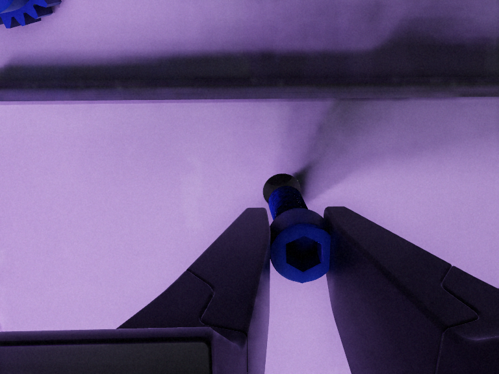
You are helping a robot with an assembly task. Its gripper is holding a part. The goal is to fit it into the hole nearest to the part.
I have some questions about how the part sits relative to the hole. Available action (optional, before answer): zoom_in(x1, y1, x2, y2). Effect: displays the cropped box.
zoom_in(190, 120, 350, 280)
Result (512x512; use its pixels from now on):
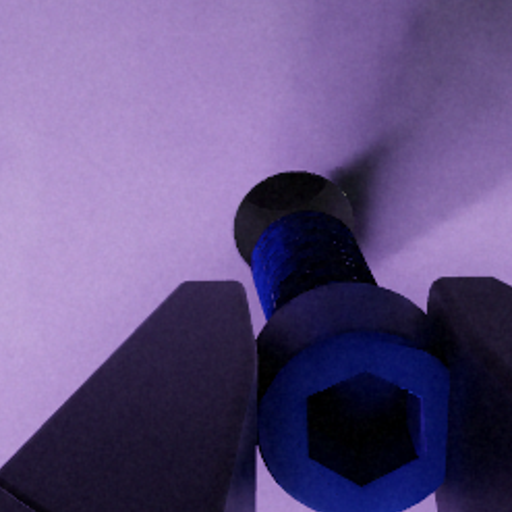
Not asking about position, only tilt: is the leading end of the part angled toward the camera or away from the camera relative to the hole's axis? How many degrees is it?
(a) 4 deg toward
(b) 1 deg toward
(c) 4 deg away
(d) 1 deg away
c
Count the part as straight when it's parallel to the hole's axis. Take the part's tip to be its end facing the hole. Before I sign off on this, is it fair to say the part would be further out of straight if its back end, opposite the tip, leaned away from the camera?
No
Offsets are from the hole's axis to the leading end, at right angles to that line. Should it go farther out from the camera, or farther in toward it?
Farther in toward the camera, 2 mm.
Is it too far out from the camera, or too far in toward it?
Too far out from the camera, 2 mm.
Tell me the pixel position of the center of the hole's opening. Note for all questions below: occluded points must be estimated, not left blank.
[294, 228]
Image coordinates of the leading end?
[305, 259]
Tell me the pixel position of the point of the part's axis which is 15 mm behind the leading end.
[323, 340]
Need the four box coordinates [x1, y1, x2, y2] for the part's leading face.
[249, 207, 360, 310]
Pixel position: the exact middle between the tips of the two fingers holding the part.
[314, 358]
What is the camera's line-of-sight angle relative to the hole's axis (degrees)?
24
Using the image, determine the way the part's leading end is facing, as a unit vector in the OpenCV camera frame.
[-0.02, -0.33, 0.94]
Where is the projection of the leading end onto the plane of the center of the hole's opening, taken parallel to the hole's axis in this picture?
[303, 253]
